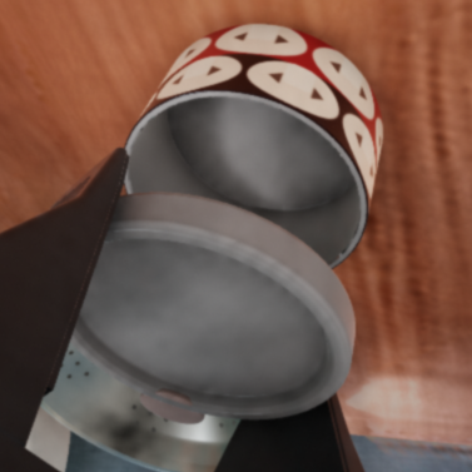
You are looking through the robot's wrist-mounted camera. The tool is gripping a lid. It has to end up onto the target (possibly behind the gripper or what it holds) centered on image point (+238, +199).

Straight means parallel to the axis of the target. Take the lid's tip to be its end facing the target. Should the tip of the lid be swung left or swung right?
It should be swung right.

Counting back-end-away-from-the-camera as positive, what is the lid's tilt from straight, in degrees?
2 degrees

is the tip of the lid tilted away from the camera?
no

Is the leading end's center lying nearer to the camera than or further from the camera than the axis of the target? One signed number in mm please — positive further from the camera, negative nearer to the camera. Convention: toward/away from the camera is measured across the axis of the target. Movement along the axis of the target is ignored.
3
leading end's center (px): [200, 302]
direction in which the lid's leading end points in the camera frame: [0.28, -0.70, 0.65]
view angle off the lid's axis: 55 degrees
